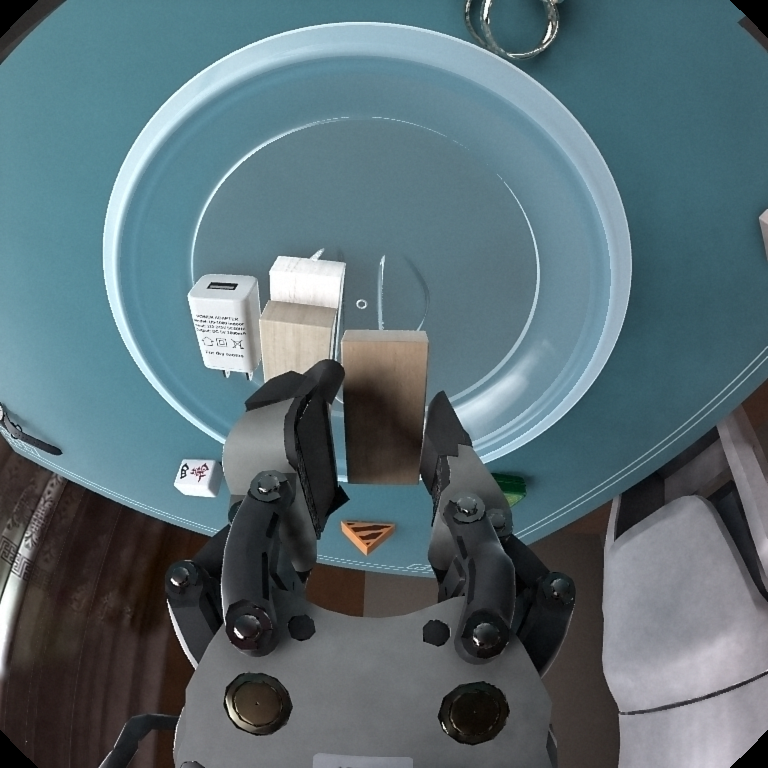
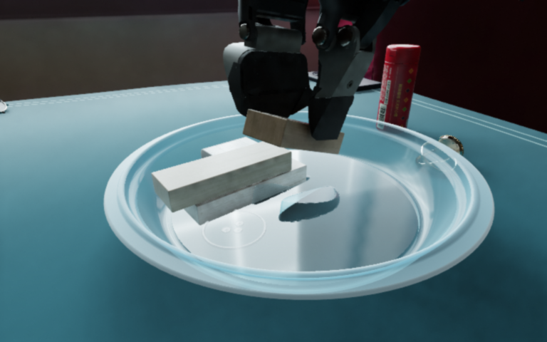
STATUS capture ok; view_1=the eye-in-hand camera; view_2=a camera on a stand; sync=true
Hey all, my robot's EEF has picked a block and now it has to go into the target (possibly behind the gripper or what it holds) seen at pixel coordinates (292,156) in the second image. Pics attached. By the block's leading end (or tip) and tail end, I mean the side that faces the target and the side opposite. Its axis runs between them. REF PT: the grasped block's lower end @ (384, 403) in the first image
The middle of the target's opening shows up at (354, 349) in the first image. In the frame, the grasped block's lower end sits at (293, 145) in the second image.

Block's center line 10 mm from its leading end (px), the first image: (384, 415)
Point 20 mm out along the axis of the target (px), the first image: (349, 385)
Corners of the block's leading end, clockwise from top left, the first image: (345, 329), (425, 330), (417, 464), (350, 463)
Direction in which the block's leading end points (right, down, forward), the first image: [0.02, -0.41, 0.91]
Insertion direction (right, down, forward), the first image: [0.03, -0.72, 0.69]
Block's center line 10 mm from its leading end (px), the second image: (298, 128)
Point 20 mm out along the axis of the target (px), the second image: (293, 128)
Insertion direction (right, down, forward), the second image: [0.01, 0.89, 0.45]
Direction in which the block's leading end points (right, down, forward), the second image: [-0.25, 0.95, 0.18]
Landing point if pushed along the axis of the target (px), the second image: (293, 169)
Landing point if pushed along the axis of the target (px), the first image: (385, 374)
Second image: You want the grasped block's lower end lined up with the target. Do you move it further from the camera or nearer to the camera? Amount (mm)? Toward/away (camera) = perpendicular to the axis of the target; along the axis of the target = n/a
18.7 mm further
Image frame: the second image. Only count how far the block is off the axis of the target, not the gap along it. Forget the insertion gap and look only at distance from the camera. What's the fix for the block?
Move it away from the camera.
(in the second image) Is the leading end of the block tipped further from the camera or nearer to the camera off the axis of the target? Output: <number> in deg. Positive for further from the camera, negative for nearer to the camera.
-17
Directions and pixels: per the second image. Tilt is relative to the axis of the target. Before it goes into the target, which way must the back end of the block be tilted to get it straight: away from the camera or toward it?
The back end must be tilted 17° toward the camera.
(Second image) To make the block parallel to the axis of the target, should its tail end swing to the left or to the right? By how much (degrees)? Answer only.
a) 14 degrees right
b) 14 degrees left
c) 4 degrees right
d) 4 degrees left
b
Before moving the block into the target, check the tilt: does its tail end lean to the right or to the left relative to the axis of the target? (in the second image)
Right
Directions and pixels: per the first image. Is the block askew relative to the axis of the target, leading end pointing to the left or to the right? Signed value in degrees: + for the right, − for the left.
1
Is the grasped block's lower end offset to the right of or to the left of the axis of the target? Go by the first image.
Right
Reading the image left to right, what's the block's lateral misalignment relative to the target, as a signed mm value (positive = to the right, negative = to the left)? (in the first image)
+13.5 mm
